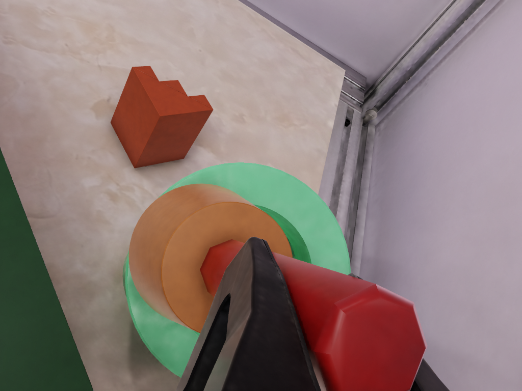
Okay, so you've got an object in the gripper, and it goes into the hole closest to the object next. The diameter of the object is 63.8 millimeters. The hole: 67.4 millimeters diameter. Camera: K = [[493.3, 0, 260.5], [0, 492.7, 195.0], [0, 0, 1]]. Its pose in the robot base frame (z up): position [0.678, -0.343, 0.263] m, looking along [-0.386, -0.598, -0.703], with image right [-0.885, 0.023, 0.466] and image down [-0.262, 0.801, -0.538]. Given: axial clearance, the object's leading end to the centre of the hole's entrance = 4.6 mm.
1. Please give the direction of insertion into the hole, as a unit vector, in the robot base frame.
[-0.23, -0.52, -0.82]

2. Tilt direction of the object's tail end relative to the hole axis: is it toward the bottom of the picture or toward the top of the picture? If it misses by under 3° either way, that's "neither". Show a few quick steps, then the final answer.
Leading end at [201, 254]
50 mm back along its center line: [228, 269]
If it were straight, that would be at [212, 258]
The difference has a component of 10.3 px toward the bottom of the picture
At about 2.84 px/mm, that's 10.3 / 2.84 = 3.6 mm
Its tail end leans asin(3.6 / 50) = 4° that way, so its leading end points toward the top of the picture
Answer: down

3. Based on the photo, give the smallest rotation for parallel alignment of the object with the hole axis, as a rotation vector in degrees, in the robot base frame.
[2, 6, -5]

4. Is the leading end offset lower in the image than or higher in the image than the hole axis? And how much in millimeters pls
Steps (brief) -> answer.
Leading end at [201, 254], hole at [243, 275]
Gap along the axis ≈ 4.6 mm
Pushed straight in, it lands at [200, 253]
Its miss has a component of 22.1 px toward the top of the picture
Scale that way ≈ 2.17 px/mm
Offset = 22.1 / 2.17 = 10.2 mm
Answer: higher, 10.2 mm

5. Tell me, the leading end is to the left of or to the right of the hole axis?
left

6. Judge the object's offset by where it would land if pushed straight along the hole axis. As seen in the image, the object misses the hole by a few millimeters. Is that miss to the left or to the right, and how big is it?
To the left, 19.8 mm

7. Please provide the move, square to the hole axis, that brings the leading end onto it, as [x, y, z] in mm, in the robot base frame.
[-21.1, 7.1, 1.3]

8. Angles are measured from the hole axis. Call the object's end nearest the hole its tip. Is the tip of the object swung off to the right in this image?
No.

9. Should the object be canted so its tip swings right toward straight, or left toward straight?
Right

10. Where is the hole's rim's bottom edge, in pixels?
[242, 348]

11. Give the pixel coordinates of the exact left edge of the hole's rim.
[169, 276]

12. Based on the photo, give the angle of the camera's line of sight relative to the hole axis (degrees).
10°
